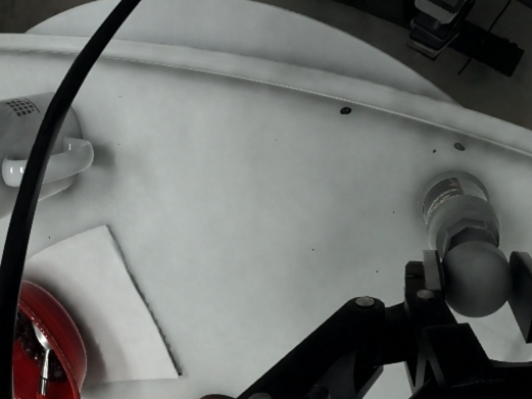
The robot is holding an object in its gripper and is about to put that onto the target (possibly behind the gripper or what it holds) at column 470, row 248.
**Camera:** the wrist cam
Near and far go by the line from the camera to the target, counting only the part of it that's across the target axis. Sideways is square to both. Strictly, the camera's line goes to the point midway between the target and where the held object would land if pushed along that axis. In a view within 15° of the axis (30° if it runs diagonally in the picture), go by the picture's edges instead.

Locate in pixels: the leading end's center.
[474, 277]
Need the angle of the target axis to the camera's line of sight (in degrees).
25°
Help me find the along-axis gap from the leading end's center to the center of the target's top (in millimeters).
21.6 mm
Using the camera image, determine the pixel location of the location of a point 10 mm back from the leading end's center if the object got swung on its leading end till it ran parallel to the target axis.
[477, 288]
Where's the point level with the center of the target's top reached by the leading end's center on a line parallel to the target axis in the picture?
[467, 255]
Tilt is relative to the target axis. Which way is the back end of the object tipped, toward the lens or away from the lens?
Toward the lens
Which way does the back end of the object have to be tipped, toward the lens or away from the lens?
Away from the lens
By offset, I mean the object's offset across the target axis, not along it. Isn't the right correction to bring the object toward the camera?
Yes
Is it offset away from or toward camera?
Away
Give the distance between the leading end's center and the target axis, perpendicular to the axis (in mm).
3.7 mm
